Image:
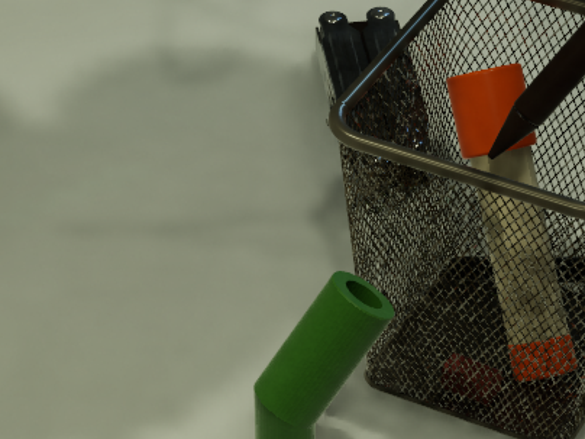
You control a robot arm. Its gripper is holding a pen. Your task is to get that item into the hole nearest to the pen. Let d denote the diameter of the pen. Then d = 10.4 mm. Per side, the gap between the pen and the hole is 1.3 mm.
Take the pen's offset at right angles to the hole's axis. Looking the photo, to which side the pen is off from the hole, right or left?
Right
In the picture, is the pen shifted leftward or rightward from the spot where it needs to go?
It's shifted rightward.
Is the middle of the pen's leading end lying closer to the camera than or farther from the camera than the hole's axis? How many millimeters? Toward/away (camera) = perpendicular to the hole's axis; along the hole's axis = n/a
farther, 3.0 mm
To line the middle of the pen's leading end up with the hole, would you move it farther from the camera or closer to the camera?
closer
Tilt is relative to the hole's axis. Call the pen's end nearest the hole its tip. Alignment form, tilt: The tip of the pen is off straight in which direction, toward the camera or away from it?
The tip is off straight by 3° toward the camera.
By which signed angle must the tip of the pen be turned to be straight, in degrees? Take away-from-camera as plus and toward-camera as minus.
+3°
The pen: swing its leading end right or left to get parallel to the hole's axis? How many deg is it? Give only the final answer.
right, 5°
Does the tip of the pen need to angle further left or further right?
Further right
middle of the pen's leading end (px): (489, 157)
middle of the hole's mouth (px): (364, 294)
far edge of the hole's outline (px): (368, 288)
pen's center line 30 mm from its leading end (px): (557, 80)
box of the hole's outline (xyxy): [345, 280, 382, 308]
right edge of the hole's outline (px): (381, 307)
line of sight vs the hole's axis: 70°
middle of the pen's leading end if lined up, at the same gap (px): (470, 147)
